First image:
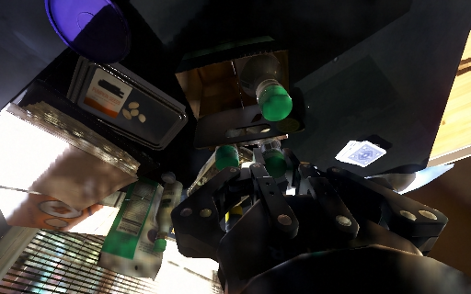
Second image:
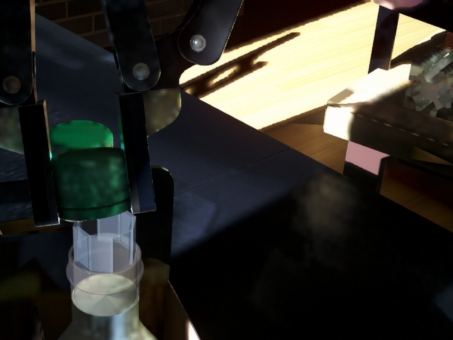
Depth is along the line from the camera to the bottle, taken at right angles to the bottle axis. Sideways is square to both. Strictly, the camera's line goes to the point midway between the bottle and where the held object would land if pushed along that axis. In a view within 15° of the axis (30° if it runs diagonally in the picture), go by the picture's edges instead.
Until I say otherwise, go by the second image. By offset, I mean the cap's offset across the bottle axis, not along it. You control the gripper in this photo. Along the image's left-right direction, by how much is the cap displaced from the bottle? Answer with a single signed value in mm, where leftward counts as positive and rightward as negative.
+3.0 mm

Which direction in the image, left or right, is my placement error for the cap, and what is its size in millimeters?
Left, 3.0 mm

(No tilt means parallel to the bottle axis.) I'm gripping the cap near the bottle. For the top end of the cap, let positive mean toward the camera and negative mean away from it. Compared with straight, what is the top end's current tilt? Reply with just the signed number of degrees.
-17

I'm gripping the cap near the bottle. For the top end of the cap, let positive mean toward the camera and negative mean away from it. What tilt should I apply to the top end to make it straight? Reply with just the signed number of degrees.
17

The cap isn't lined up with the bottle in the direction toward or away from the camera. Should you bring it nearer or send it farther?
Farther

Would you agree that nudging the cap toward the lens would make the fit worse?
Yes

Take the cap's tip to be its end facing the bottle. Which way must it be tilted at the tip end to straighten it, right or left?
left

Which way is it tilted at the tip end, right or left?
right

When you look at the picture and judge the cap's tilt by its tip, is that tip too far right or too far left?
The tip is too far right.
